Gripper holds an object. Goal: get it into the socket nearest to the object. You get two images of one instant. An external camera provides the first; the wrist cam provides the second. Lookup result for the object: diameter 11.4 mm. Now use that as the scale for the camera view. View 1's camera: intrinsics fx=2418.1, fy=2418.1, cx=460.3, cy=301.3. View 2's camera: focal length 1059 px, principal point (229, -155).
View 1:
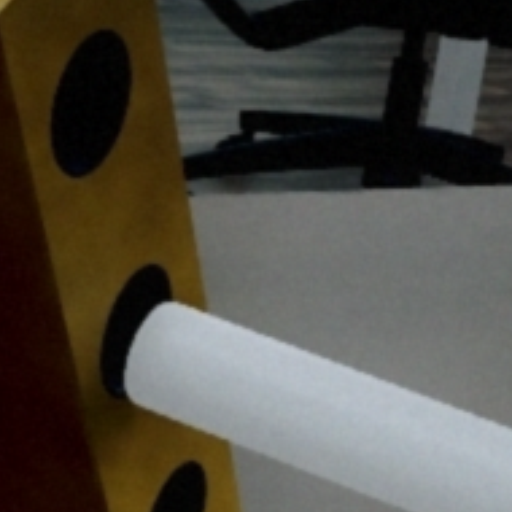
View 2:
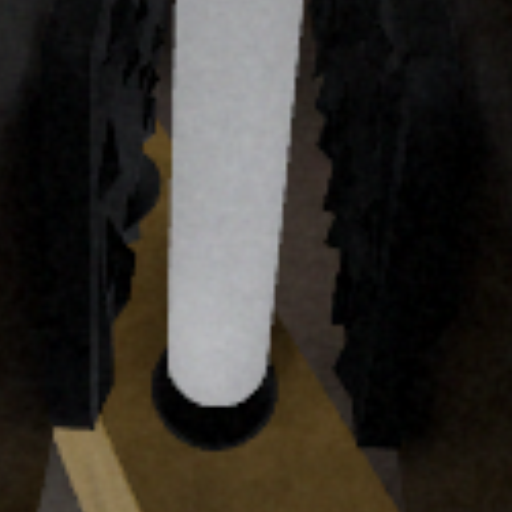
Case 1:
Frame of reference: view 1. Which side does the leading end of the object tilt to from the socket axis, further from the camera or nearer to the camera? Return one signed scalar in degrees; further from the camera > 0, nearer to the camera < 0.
-1
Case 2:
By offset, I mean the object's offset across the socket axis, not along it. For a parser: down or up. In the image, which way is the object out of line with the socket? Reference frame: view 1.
down
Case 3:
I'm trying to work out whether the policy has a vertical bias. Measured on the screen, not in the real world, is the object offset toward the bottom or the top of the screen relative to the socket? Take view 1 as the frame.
Bottom
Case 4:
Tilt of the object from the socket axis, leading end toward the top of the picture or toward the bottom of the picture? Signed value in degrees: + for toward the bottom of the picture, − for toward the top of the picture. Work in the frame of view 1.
-4
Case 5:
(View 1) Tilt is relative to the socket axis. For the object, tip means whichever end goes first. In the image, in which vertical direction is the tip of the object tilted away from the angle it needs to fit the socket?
Up
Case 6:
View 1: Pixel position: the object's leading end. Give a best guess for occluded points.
(149, 350)
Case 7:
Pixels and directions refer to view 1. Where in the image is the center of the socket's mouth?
(137, 331)
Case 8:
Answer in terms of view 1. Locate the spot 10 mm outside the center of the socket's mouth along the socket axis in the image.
(221, 356)
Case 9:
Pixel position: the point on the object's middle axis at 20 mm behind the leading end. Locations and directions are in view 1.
(318, 415)
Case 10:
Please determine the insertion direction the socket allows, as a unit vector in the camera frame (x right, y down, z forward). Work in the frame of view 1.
[-0.91, -0.26, 0.32]
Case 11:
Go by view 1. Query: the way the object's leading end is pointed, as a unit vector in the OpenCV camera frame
[-0.90, -0.32, 0.30]
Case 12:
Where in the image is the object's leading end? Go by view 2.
(216, 362)
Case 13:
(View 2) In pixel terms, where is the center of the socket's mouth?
(214, 385)
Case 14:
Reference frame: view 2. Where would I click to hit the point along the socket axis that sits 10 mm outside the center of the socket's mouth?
(217, 337)
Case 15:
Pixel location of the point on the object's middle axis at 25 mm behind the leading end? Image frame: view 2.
(225, 217)
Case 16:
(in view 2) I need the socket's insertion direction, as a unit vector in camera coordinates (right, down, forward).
[-0.04, 0.82, 0.57]
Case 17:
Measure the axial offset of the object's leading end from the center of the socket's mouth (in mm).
2
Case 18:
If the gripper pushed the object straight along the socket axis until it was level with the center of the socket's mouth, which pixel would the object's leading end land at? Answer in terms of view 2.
(216, 371)
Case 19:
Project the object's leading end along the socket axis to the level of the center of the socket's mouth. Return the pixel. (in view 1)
(134, 346)
